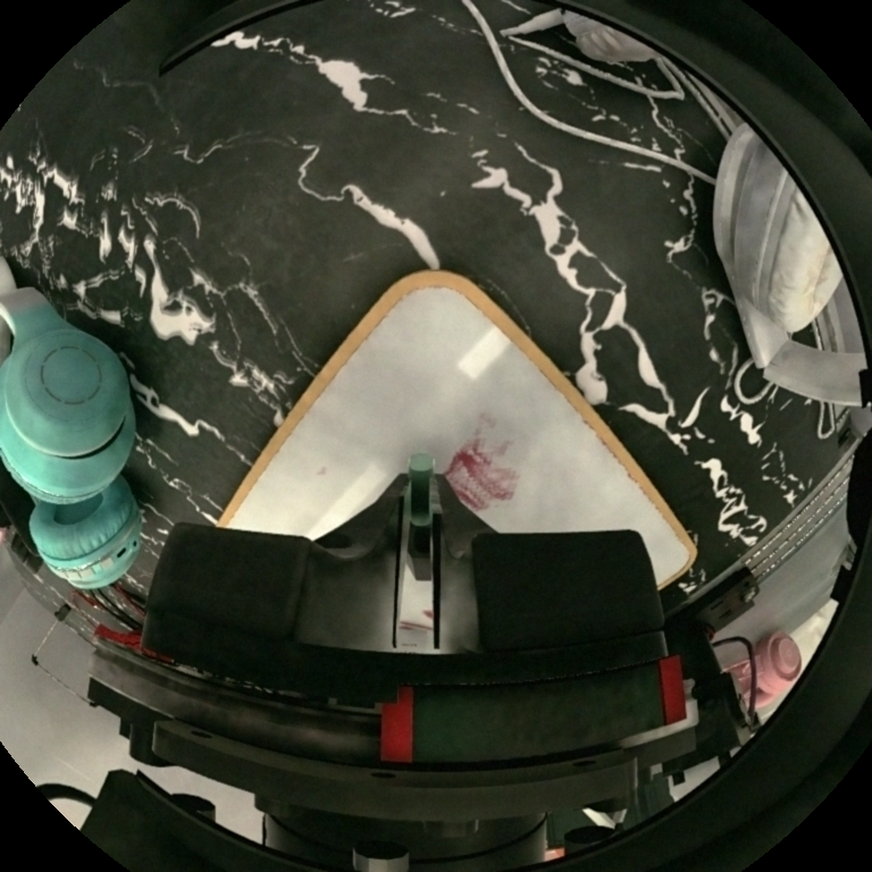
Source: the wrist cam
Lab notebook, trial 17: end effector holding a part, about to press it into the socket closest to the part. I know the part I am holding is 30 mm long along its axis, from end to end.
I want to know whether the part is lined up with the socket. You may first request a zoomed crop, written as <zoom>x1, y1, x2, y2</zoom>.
<zoom>350, 410, 510, 570</zoom>
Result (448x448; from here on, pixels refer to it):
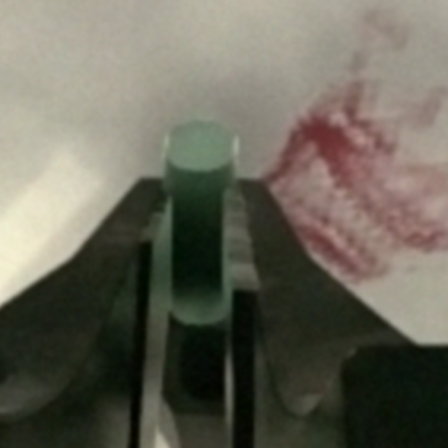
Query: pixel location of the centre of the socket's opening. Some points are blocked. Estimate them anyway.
[210, 363]
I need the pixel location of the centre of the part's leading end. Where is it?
[200, 298]
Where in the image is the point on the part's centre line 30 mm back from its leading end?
[200, 142]
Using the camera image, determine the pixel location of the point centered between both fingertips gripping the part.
[200, 161]
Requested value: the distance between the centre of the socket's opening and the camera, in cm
17.9 cm
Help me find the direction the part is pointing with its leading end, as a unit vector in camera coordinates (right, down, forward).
[-0.02, 0.85, 0.52]
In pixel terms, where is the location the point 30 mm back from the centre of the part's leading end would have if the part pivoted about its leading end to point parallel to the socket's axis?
[185, 176]
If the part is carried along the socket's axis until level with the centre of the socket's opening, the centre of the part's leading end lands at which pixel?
[208, 363]
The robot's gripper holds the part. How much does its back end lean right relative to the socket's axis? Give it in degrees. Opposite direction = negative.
5
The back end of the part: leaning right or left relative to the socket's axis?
Right
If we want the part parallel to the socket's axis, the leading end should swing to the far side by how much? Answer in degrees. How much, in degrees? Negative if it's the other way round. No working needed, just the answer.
12
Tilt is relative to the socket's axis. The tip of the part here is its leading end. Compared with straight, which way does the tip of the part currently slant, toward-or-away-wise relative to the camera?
Toward the camera
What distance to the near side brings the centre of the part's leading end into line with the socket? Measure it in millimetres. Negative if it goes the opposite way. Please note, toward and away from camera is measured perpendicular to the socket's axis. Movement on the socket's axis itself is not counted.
0
